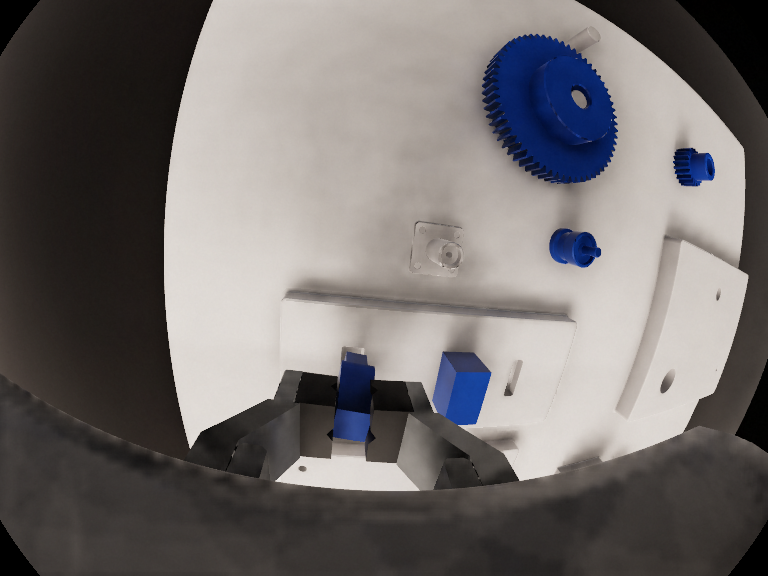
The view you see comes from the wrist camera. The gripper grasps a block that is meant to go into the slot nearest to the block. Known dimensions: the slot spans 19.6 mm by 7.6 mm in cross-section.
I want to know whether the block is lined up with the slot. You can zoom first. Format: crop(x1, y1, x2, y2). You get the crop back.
crop(270, 300, 420, 450)
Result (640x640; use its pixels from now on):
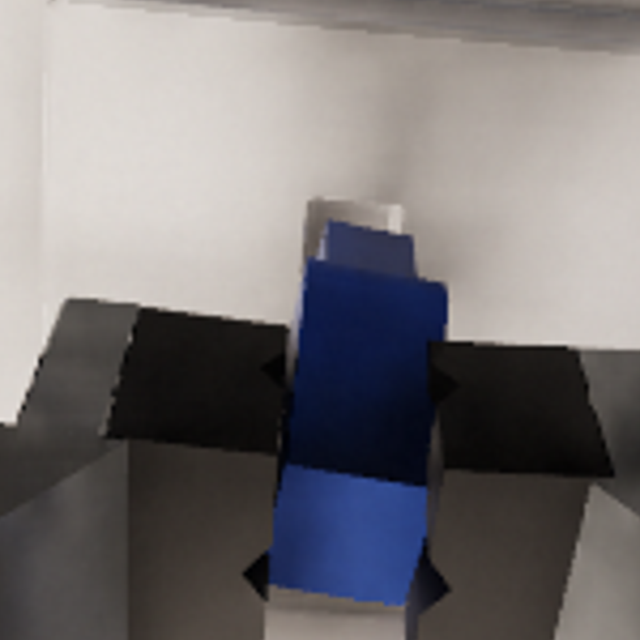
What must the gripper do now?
Twist the block 7° counterclockwise, as seen from its rear end. Move the block 1.6 mm away from the camera. Then slide it straight in.
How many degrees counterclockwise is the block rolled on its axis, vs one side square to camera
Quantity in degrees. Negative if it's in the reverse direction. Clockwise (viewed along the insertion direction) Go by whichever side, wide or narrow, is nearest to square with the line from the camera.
-12
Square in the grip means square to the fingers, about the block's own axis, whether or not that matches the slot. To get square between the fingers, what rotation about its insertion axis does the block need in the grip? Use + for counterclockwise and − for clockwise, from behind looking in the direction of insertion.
6°
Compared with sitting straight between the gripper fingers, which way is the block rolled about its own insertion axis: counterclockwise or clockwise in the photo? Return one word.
clockwise
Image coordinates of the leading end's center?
[345, 330]
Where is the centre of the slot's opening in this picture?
[344, 309]
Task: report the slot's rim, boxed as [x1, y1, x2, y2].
[291, 197, 402, 411]
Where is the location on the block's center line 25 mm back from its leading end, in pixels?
[346, 530]
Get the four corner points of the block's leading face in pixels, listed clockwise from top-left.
[326, 218], [413, 236], [362, 432], [281, 417]
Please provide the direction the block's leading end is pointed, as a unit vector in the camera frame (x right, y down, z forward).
[-0.10, -0.23, 0.97]
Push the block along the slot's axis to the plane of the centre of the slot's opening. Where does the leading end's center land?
[344, 292]
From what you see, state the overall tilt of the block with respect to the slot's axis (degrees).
0°
